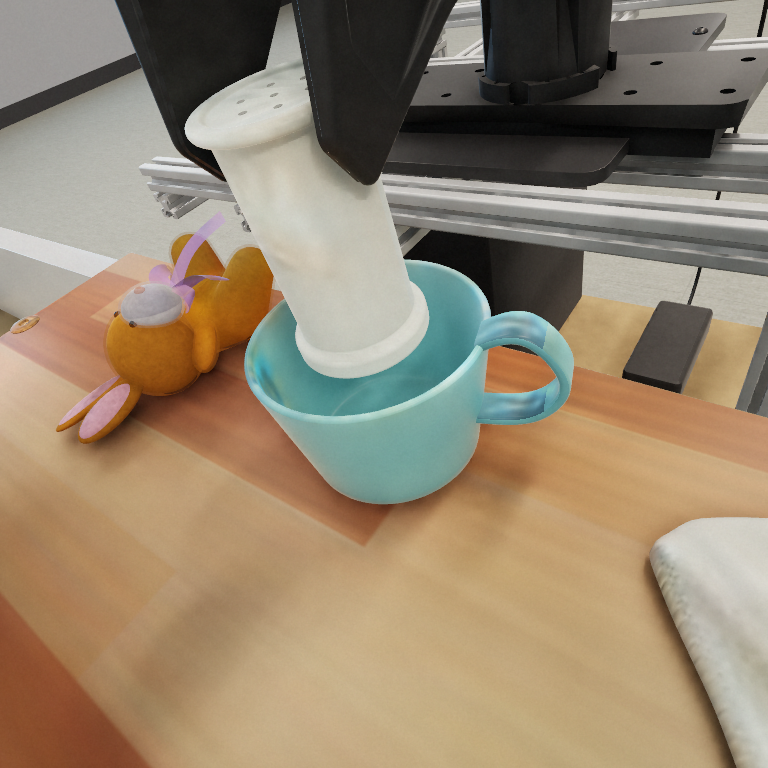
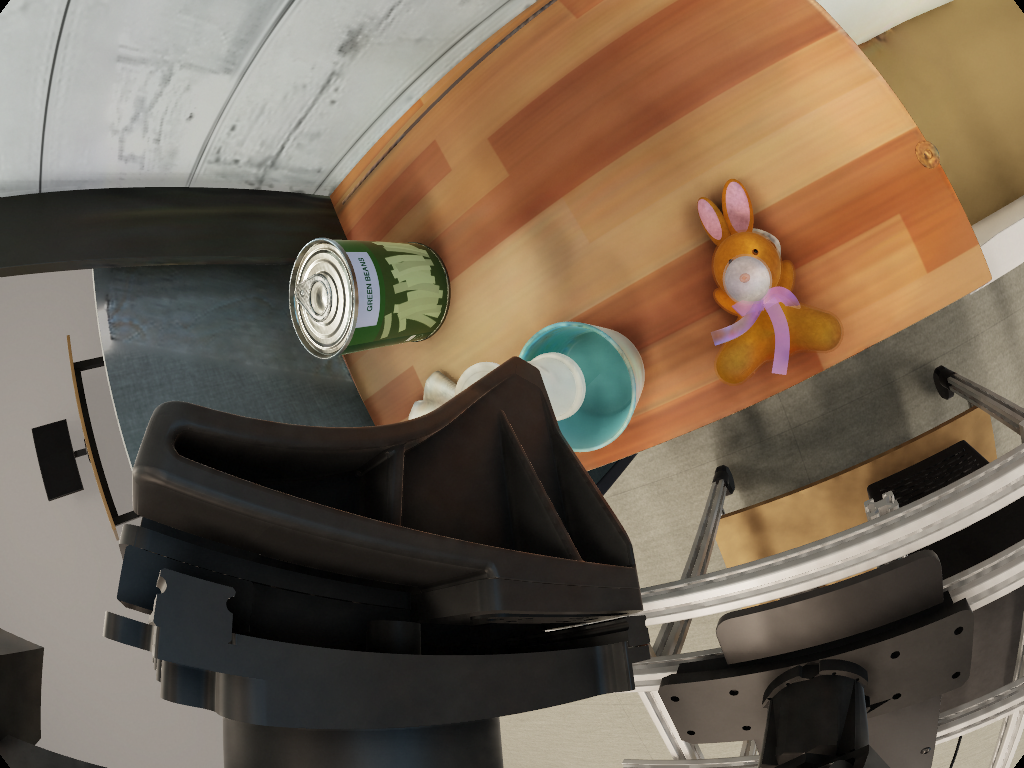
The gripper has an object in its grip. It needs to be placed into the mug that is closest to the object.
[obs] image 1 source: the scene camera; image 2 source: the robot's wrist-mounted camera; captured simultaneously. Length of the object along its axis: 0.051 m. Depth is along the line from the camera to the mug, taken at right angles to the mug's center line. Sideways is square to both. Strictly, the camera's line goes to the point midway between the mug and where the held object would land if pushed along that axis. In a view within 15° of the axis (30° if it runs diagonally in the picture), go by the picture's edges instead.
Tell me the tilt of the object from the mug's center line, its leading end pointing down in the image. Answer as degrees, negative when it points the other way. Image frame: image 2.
+4
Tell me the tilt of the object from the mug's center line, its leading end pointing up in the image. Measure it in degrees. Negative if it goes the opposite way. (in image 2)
-4
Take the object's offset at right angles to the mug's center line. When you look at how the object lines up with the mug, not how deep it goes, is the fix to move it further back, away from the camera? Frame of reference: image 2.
No
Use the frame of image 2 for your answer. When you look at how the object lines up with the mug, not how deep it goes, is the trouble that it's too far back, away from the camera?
Yes
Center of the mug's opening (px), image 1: (363, 327)
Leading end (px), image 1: (364, 331)
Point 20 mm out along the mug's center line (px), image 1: (341, 252)
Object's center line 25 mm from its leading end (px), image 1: (327, 234)
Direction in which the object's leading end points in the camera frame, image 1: [0.26, 0.67, 0.70]
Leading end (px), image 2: (555, 385)
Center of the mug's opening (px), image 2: (570, 389)
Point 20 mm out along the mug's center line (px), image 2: (550, 399)
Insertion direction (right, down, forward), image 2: [0.52, -0.20, 0.83]
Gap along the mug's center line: 3.2 mm
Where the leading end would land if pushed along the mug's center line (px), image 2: (558, 384)
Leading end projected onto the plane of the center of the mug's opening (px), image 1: (368, 342)
